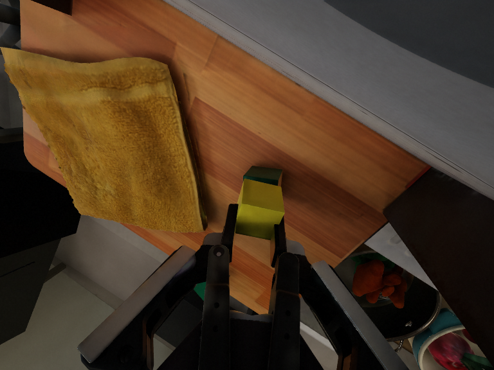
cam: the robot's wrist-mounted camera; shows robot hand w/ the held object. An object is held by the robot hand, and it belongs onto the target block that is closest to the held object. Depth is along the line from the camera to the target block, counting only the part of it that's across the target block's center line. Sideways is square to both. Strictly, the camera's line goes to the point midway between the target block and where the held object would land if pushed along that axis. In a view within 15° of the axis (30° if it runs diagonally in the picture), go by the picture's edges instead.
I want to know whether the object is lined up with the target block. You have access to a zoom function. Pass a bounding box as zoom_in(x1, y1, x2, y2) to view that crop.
zoom_in(220, 130, 320, 230)
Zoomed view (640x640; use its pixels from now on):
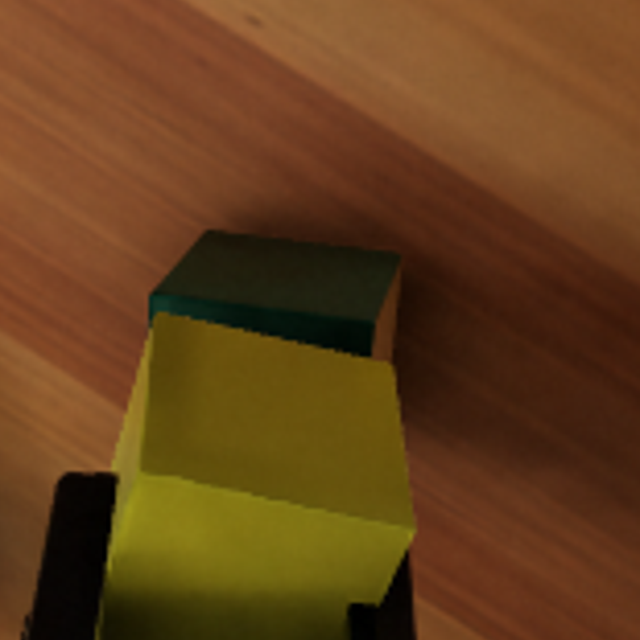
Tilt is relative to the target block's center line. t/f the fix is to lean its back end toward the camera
true
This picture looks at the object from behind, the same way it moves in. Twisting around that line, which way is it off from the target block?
Clockwise.
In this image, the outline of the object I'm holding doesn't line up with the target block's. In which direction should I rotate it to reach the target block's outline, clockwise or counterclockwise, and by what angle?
Counterclockwise, 13.4°.
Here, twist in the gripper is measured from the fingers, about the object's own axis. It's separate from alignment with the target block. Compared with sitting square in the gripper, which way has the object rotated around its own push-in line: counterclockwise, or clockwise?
It has rotated clockwise, by 8.7 degrees.
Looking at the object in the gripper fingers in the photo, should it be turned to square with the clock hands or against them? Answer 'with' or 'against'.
against
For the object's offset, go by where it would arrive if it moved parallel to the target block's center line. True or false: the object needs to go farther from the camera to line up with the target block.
True
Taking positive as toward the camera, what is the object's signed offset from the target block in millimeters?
+1.7 mm
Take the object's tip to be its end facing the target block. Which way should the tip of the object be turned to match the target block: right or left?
Right
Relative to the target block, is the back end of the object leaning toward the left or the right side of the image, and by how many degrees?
Toward the right side, 16.8 degrees
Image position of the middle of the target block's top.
(252, 412)
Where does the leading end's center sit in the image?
(243, 427)
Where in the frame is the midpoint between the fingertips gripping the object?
(220, 546)
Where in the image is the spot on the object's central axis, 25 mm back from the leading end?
(241, 570)
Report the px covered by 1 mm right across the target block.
7.7
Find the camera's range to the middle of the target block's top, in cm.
17.7 cm
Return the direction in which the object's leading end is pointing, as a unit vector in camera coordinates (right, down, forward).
[0.05, -0.58, 0.81]
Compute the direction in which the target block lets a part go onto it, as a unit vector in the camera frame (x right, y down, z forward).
[0.27, -0.37, 0.89]
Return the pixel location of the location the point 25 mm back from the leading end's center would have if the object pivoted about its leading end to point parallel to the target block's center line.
(191, 524)
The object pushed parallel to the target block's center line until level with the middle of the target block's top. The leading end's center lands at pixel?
(257, 402)
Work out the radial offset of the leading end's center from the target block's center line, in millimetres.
1.7 mm
